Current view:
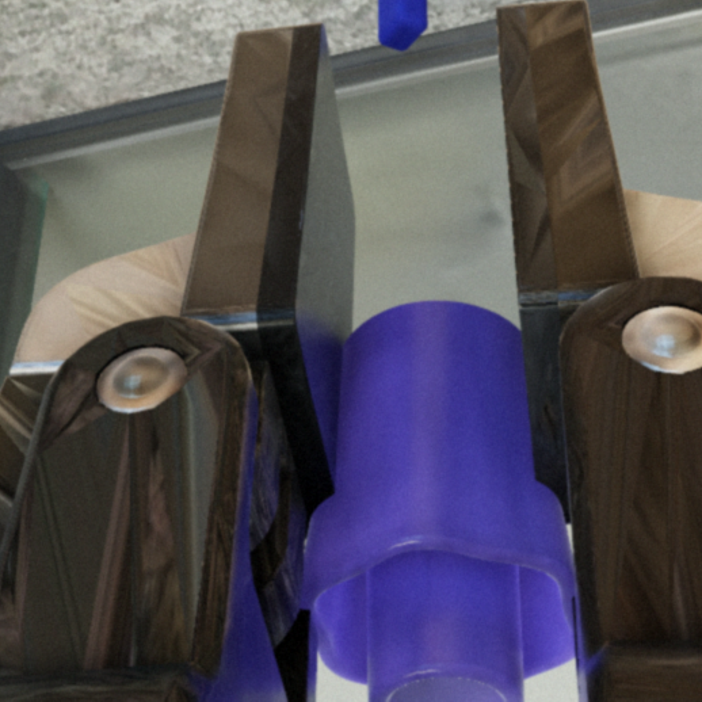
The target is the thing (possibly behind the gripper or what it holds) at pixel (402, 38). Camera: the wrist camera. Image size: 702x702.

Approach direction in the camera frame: [0.01, -0.86, 0.51]
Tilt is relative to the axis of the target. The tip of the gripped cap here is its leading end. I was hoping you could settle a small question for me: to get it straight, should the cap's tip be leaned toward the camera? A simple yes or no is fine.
Yes
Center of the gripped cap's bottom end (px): (436, 368)
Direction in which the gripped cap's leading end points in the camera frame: [0.03, -0.65, 0.76]
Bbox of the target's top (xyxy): [374, 19, 432, 56]
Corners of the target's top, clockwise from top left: (374, 44), (402, 19), (432, 31), (403, 56)
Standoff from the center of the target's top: 32.4 mm
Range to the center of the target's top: 12.1 cm
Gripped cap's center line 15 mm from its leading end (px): (440, 529)
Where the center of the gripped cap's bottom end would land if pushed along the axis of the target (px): (428, 38)
